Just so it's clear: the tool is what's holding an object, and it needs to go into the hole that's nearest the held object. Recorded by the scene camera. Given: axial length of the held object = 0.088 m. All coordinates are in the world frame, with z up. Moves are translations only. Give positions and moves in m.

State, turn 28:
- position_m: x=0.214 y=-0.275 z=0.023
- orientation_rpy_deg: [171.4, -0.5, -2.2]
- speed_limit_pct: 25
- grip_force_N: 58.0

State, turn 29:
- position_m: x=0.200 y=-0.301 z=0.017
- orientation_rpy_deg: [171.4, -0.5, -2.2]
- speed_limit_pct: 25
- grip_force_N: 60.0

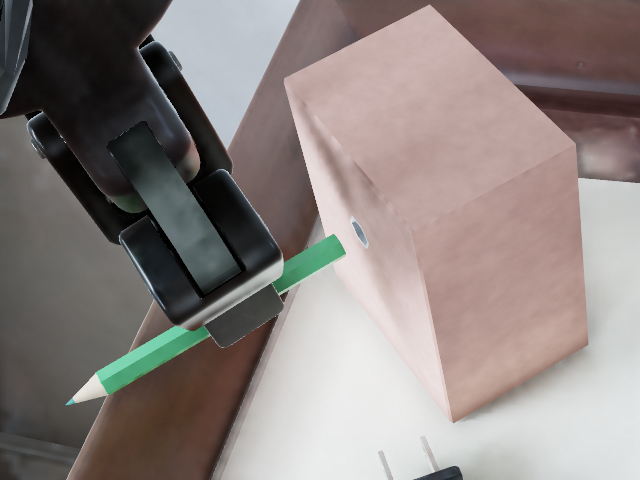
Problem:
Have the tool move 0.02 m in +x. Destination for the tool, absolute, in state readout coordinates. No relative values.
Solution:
x=0.220 y=-0.301 z=0.017

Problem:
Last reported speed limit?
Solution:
25%
